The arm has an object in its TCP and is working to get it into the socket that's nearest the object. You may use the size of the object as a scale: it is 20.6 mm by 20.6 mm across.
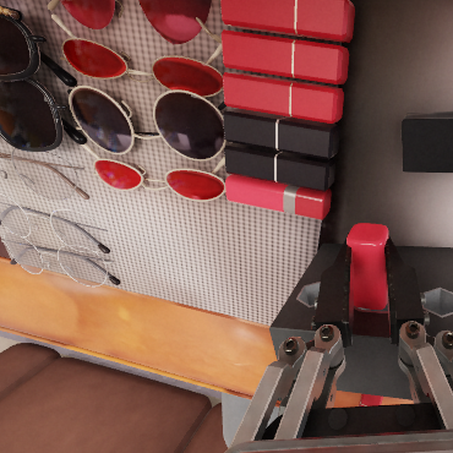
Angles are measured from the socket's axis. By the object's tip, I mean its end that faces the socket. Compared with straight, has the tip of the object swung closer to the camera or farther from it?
farther
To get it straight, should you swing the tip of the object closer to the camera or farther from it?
closer
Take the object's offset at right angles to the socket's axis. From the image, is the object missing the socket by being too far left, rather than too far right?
Yes
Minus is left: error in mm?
-3 mm
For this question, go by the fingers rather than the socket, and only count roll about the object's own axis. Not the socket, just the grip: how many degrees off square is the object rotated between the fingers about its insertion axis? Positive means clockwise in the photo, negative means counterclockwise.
15°
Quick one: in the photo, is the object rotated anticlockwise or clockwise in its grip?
It's rotated clockwise in its grip.
